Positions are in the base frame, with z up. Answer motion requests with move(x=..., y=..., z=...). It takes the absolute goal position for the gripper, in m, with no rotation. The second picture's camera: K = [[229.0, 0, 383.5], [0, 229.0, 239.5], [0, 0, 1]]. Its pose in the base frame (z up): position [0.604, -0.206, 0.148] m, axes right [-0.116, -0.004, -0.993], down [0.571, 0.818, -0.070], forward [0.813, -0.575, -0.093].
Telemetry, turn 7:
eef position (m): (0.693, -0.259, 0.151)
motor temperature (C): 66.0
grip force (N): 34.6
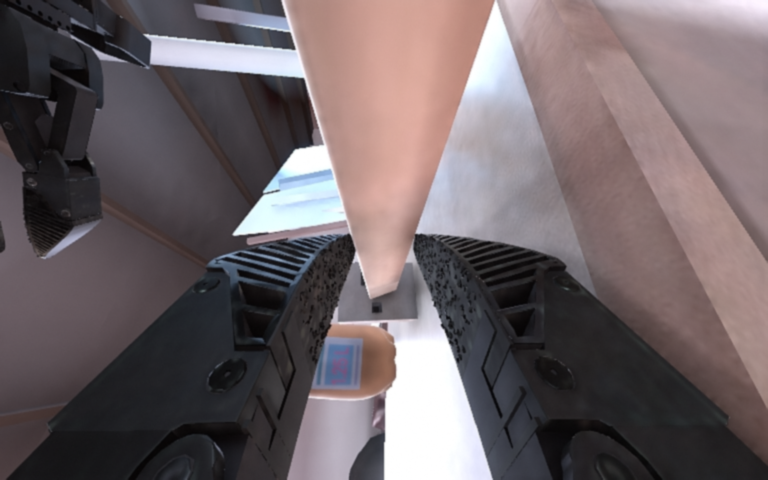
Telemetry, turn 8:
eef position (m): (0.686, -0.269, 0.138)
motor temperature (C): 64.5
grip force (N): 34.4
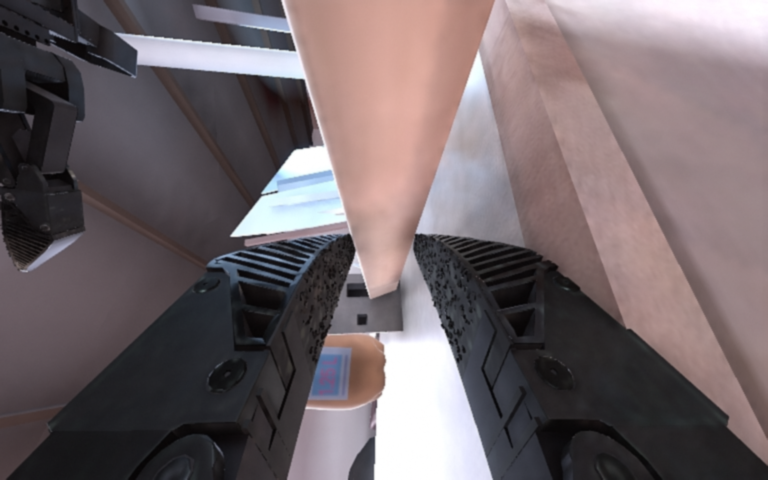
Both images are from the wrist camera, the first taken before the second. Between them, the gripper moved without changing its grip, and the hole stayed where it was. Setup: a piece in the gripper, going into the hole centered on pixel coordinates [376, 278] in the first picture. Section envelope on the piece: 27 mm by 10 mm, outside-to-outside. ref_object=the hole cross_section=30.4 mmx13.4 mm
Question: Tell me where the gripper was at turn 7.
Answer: (0.693, -0.259, 0.151)
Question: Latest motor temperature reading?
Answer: 64.5 C
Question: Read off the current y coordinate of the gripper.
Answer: -0.269
